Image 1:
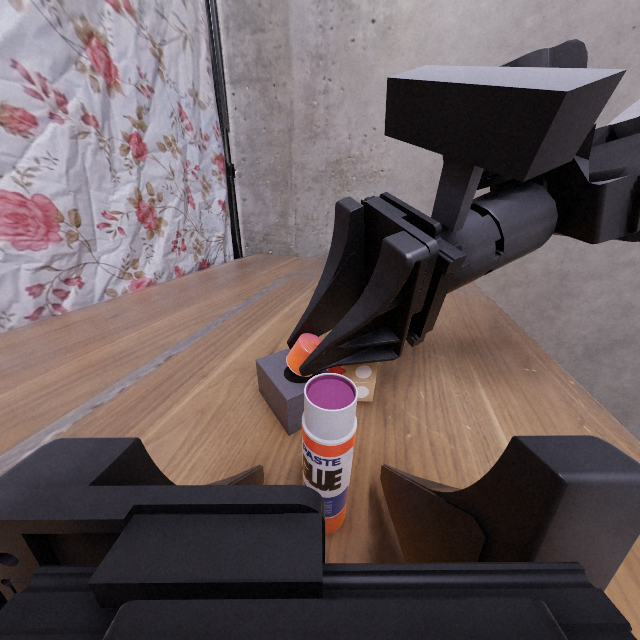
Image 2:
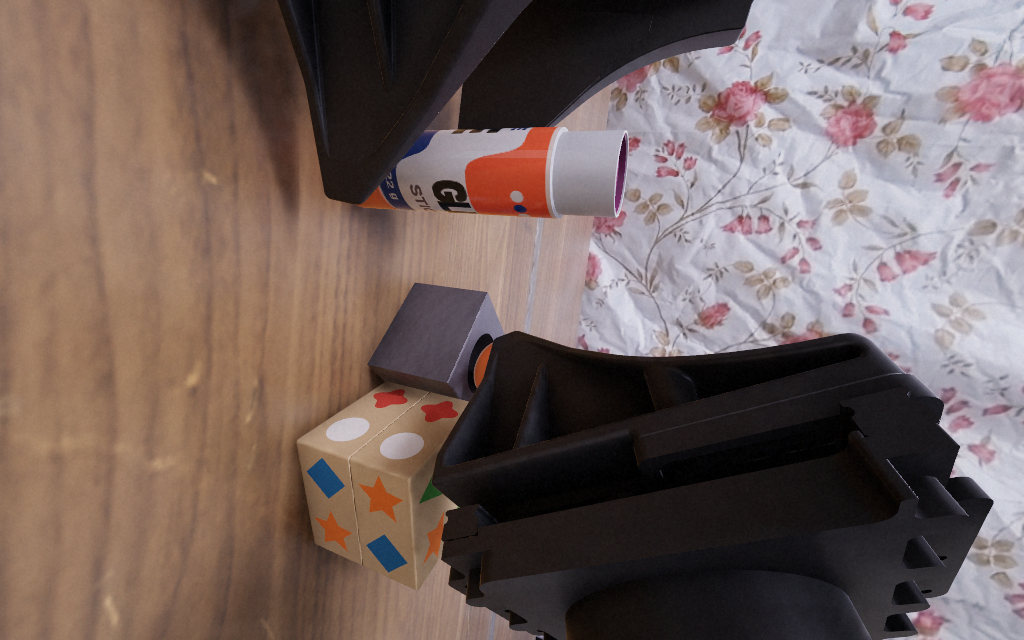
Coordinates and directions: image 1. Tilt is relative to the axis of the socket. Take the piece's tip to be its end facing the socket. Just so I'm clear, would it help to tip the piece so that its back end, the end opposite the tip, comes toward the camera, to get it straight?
No

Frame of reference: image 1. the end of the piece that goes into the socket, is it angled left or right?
left
